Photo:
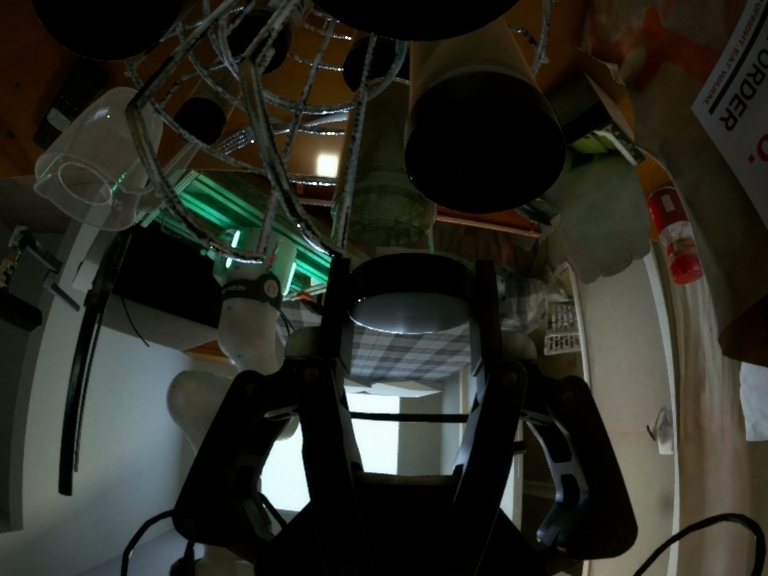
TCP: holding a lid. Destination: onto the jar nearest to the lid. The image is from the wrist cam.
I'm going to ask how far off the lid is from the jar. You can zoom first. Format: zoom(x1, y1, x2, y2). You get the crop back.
zoom(280, 130, 570, 420)
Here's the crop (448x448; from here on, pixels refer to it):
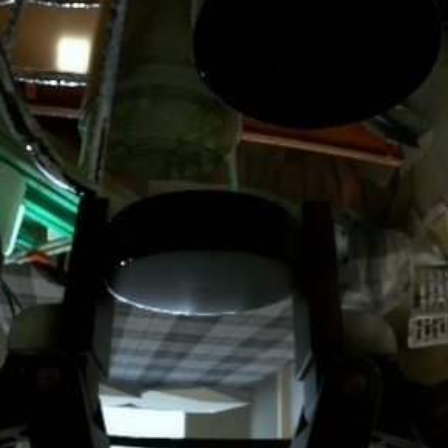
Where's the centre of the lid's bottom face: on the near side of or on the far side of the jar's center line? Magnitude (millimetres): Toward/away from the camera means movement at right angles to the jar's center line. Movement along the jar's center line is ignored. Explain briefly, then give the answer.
Leading end at [203, 236], jar at [159, 143]
Gap along the axis ≈ 26.9 mm
Pushed straight on, it lands at [204, 141]
Its miss has a component of 3.4 px to the near side
Scale that way ≈ 2.24 px/mm
Offset = 3.4 / 2.24 = 1.5 mm
Final answer: 1.5 mm to the near side
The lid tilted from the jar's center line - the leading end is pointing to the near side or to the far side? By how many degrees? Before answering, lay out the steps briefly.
Leading end at [203, 236]
10 mm back along its center line: [203, 277]
If it were straight, that would be at [203, 277]
The difference has a component of 0.2 px to the far side
At about 1.62 px/mm, that's 0.2 / 1.62 = 0.1 mm
Its back end leans asin(0.1 / 10) = 1° that way, so its leading end points to the near side
Final answer: 1° to the near side
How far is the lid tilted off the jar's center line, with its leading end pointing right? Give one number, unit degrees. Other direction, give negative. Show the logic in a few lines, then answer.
Leading end at [203, 236]
10 mm back along its center line: [203, 277]
If it were straight, that would be at [203, 277]
The difference has a component of 0.5 px right
At about 4.46 px/mm, that's 0.5 / 4.46 = 0.1 mm
Its back end leans asin(0.1 / 10) = 1° that way, so its leading end points left
Final answer: -1
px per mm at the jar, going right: 3.9
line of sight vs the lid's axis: 65°
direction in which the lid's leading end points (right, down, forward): [0.03, -0.92, 0.40]
